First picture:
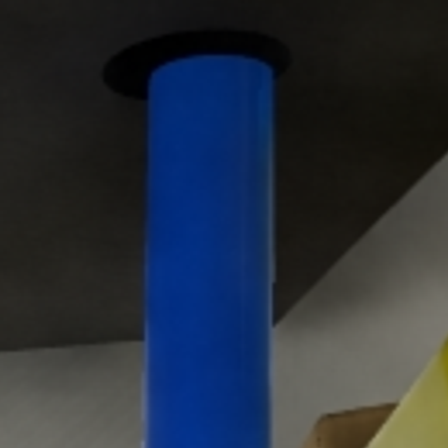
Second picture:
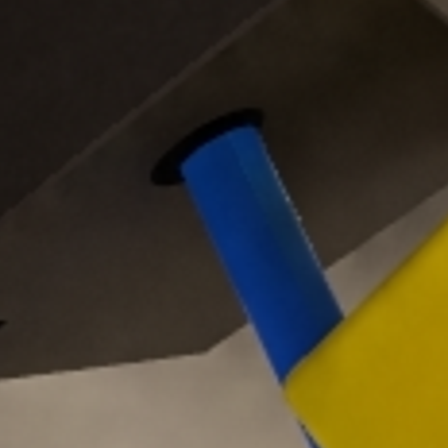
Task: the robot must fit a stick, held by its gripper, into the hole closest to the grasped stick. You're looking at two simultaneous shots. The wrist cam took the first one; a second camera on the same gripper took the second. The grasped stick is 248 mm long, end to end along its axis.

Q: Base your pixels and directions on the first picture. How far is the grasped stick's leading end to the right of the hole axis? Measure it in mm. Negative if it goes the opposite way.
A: 0.9

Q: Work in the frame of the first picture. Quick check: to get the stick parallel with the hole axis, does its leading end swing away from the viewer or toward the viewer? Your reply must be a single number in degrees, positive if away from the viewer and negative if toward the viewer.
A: 1
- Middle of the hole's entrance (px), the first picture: (197, 67)
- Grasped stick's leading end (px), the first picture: (211, 73)
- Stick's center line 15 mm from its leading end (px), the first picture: (212, 280)
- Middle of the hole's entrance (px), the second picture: (207, 148)
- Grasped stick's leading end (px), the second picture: (217, 147)
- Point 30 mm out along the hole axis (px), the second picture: (373, 426)
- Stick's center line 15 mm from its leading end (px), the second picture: (287, 292)
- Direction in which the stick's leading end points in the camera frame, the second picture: [-0.45, -0.88, 0.14]
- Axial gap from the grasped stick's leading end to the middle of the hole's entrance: 0.6 mm
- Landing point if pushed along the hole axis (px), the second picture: (214, 142)
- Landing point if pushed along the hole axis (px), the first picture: (210, 66)
